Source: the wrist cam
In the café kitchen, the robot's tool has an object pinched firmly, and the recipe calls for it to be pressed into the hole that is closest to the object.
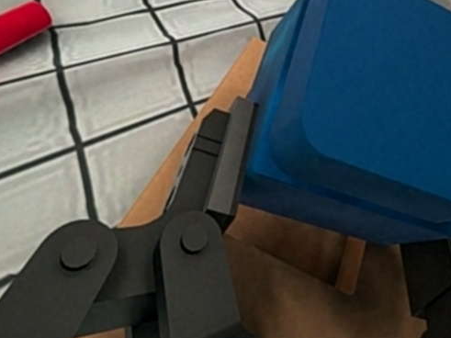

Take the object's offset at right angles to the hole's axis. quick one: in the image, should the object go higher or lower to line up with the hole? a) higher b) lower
b
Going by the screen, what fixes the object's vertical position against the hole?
Bring it lower
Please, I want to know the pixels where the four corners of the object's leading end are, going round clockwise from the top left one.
(272, 29), (398, 84), (386, 247), (212, 196)
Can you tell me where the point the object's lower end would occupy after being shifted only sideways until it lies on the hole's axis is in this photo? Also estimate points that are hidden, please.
(314, 145)
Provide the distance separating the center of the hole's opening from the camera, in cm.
16.5 cm
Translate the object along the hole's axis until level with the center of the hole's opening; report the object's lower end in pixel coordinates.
(311, 146)
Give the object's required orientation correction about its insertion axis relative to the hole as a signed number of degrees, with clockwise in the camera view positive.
12°
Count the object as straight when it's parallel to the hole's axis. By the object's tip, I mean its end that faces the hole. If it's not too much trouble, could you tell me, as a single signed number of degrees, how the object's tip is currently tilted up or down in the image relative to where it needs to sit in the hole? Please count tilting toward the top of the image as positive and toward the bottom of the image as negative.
+9°
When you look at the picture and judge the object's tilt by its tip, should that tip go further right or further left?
The tip should go further right.
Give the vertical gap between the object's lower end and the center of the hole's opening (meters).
0.016 m
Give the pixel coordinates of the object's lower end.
(324, 129)
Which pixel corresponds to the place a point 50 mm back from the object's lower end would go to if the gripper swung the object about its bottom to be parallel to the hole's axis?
(379, 52)
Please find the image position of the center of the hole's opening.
(302, 162)
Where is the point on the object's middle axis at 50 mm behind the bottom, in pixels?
(401, 81)
